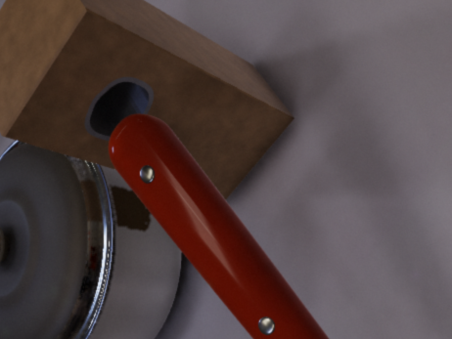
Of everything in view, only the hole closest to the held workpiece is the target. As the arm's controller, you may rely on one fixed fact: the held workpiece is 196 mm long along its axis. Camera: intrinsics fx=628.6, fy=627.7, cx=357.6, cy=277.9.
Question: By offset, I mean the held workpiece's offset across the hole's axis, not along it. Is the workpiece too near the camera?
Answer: Yes
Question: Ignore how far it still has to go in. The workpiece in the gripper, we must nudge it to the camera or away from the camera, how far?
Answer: Away from the camera, 8.2 mm.
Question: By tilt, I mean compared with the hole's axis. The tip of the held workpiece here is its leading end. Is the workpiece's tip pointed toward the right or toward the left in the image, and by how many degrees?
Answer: Toward the left, 7°
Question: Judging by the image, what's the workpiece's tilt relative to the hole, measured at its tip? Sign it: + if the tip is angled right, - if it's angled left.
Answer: -7°
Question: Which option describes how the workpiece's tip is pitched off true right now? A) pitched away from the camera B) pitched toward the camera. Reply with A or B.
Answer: B
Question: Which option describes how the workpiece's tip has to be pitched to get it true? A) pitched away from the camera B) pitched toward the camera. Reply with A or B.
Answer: A
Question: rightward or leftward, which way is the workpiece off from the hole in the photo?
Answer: leftward
